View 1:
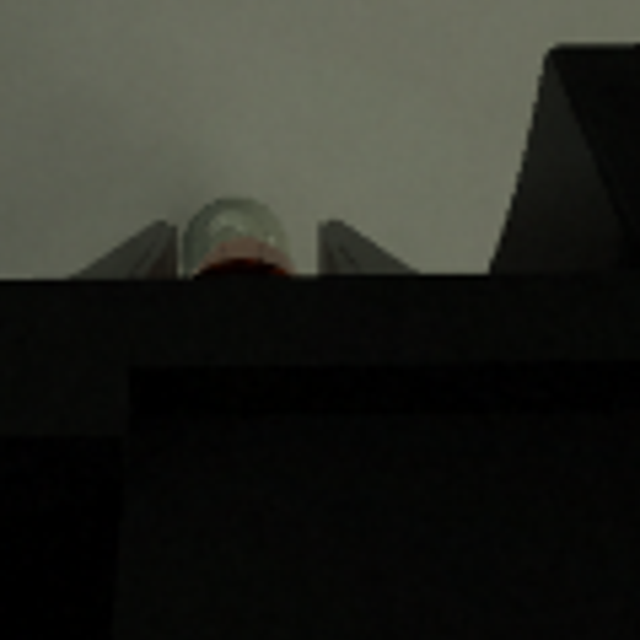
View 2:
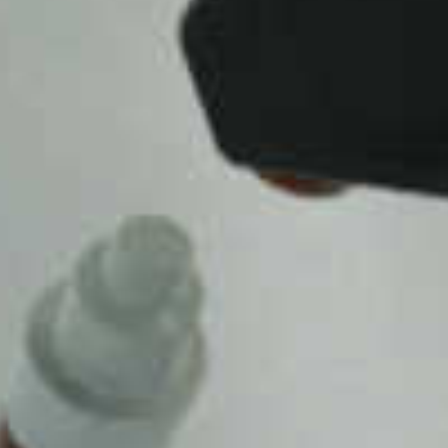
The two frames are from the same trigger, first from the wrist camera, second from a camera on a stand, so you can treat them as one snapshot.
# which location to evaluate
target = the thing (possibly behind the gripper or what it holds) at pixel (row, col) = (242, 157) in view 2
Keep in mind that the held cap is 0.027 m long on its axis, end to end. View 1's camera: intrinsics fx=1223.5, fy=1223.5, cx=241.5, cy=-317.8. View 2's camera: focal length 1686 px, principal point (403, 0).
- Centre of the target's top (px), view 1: (230, 252)
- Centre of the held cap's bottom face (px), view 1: (248, 299)
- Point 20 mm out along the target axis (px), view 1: (228, 245)
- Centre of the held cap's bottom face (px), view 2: (296, 117)
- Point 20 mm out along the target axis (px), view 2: (220, 83)
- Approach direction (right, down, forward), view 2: [-0.34, 0.72, 0.61]
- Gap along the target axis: 18.6 mm
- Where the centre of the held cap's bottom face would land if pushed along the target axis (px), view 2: (232, 262)
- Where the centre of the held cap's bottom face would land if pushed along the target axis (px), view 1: (248, 301)
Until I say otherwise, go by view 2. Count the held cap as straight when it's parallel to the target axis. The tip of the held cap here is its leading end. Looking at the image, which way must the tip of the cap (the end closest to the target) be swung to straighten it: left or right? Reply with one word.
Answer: right
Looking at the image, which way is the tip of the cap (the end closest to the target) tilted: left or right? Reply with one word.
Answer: left
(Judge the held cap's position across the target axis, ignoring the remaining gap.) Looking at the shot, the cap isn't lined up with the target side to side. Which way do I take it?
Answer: Left
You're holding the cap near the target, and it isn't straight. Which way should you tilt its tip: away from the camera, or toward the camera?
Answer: toward
